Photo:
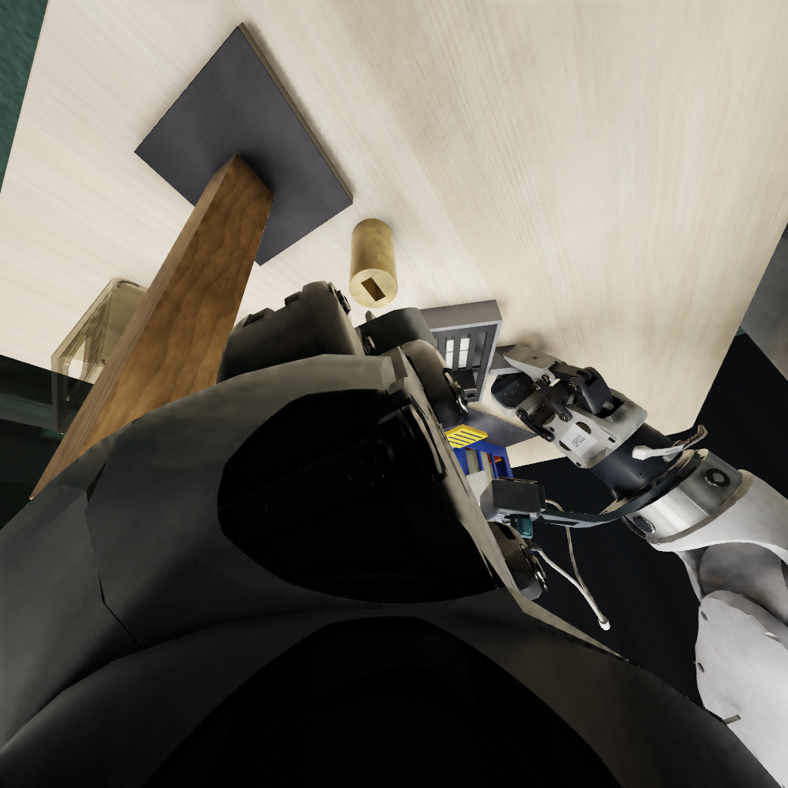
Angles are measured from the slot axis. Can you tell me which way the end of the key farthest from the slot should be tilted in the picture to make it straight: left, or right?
Left
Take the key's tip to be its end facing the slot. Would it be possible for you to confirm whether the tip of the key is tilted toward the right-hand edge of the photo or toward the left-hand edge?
It is tilted toward the left-hand edge.
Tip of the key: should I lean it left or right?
Right.
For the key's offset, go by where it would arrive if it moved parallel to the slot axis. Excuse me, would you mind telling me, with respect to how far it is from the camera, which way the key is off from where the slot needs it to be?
Too far from the camera
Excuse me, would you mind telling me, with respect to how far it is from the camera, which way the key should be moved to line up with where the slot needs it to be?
Nearer the camera
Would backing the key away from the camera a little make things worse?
Yes
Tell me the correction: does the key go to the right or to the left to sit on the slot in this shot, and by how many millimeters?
To the right, 1.0 millimeters
